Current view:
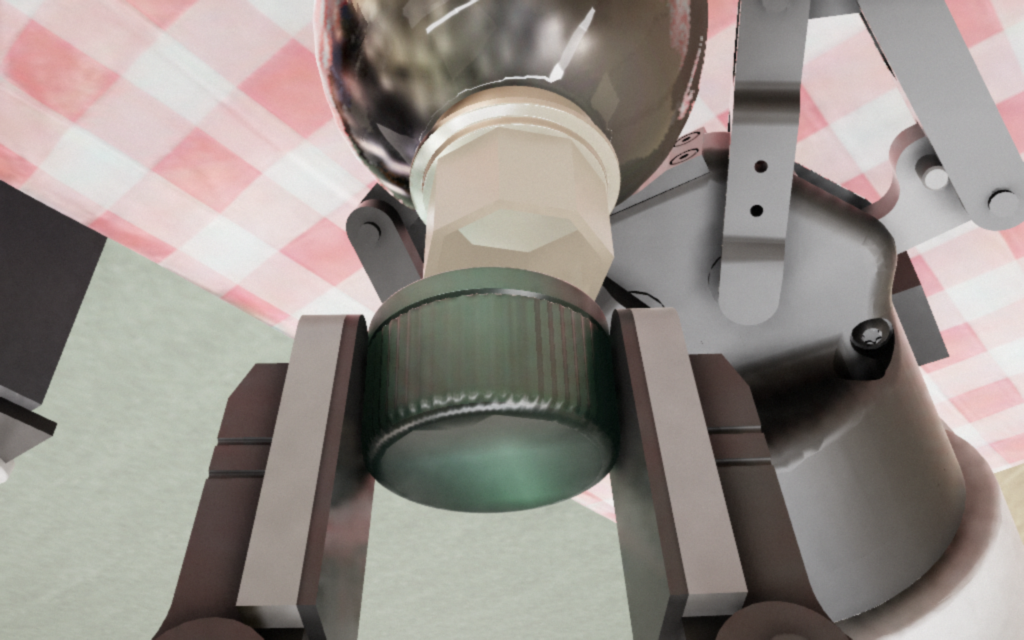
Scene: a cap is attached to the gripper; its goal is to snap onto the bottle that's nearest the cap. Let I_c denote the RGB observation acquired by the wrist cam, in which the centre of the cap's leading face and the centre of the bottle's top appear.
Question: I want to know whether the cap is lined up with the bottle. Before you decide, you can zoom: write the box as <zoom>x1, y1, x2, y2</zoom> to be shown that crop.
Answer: <zoom>270, 100, 750, 580</zoom>
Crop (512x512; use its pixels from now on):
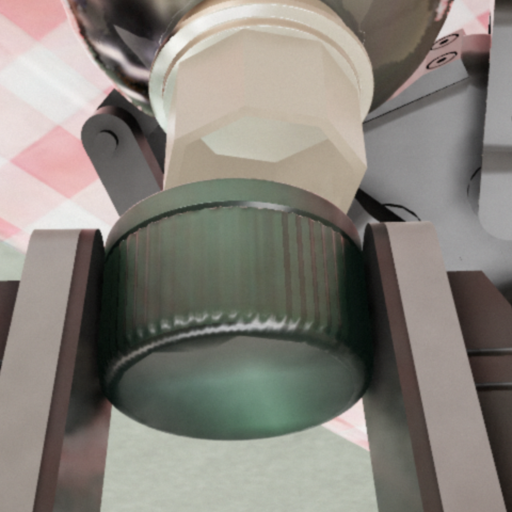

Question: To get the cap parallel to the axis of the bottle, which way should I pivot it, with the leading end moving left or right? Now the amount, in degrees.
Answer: Right, 1 degree

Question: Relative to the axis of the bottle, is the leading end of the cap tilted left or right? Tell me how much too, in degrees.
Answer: Left, 1 degree

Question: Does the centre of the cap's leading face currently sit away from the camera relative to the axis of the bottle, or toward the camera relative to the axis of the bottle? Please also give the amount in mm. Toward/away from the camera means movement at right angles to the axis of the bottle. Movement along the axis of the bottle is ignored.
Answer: Away, 4.0 mm

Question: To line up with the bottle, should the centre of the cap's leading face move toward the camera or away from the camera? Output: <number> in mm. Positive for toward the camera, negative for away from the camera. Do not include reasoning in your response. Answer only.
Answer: 4.0

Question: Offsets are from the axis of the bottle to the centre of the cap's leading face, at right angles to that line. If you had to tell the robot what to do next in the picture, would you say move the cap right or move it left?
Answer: I'd say move it right.

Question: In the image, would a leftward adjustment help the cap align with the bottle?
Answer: No

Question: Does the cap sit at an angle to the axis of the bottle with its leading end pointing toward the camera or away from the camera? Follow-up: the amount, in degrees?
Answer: Toward, 5 degrees
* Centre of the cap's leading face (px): (233, 255)
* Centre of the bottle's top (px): (263, 181)
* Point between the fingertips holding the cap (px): (236, 323)
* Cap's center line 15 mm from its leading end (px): (235, 371)
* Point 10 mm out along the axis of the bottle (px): (264, 246)
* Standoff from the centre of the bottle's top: 8.0 mm
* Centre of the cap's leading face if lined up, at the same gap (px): (264, 232)
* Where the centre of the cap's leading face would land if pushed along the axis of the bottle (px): (233, 204)
